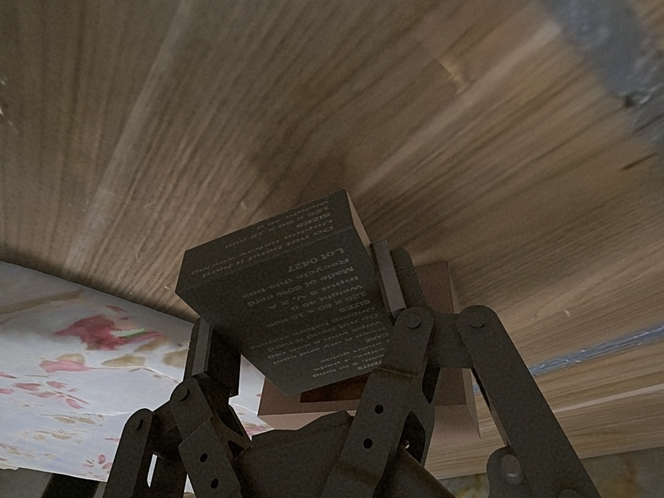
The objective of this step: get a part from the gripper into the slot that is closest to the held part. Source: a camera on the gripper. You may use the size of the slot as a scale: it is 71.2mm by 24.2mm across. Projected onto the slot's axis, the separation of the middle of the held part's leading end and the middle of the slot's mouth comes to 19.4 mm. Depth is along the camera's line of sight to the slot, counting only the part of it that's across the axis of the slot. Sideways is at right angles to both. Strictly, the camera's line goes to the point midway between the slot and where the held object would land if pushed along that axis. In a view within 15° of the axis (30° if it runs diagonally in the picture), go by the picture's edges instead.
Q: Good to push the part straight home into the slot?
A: Not yet. Twist the part 12.4 degrees clockwise, as seen from its tail end. Shift the part 2.0 mm towards the camera. Then push it straight in.
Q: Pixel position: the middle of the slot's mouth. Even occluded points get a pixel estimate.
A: (361, 377)
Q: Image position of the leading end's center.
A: (347, 358)
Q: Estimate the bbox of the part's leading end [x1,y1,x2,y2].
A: [286, 320, 417, 397]
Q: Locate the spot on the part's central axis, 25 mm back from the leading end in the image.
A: (329, 333)
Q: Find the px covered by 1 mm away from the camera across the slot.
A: 1.6
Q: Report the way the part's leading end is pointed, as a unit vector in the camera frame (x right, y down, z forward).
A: [0.37, 0.65, 0.66]
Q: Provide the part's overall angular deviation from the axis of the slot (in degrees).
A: 1.6
